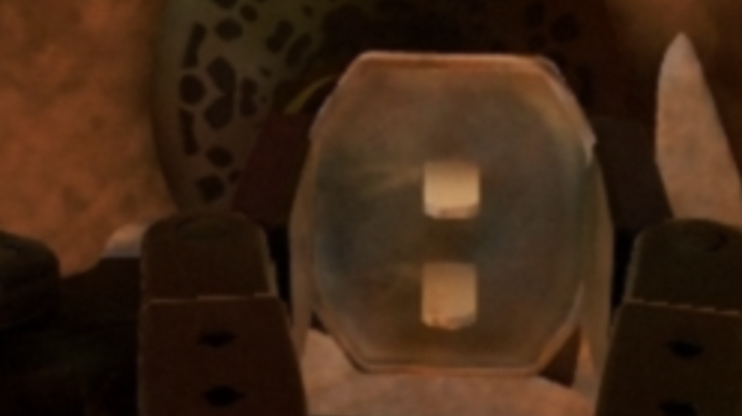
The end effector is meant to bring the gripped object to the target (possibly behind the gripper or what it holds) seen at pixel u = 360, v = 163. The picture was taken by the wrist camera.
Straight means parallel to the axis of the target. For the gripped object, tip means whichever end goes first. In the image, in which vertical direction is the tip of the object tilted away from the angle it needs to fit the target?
Up

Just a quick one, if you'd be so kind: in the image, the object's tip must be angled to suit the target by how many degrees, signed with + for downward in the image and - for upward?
+8°

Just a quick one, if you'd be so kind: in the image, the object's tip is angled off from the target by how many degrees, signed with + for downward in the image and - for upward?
-8°

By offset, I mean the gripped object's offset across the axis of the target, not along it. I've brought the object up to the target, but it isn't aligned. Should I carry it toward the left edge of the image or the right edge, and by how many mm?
The left edge, 12.9 mm

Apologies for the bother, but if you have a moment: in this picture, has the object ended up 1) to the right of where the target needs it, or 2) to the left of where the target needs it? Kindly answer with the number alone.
1

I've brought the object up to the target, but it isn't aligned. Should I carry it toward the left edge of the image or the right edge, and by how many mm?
The left edge, 12.9 mm

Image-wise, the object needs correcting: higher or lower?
Higher

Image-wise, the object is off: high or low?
Low
